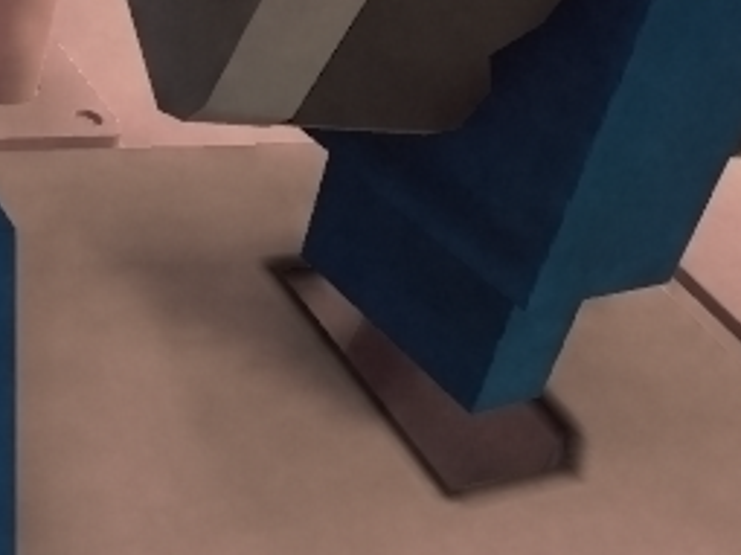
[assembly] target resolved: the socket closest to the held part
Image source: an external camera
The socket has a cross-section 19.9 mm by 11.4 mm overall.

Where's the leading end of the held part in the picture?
(427, 321)

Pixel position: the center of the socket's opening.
(432, 359)

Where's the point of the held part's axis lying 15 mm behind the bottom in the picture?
(512, 94)

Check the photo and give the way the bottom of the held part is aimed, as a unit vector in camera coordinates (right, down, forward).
[-0.27, 0.80, 0.53]

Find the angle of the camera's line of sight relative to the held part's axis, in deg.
61°

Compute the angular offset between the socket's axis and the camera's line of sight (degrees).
56°

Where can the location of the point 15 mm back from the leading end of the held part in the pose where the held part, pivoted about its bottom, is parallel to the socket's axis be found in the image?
(529, 108)

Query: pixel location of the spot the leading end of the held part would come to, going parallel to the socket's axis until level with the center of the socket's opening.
(406, 365)

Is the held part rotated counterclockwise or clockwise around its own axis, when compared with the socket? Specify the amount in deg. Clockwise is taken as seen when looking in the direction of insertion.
counterclockwise, 3°

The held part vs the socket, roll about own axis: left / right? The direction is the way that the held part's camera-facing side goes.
right

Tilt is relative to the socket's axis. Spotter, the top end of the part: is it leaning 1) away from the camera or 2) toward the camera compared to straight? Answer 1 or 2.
1

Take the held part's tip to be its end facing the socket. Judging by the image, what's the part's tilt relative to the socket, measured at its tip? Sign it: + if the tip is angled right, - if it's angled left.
4°

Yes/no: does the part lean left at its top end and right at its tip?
yes

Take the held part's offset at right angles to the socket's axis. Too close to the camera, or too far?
Too close.

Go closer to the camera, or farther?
Farther.

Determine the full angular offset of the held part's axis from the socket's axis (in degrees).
6°
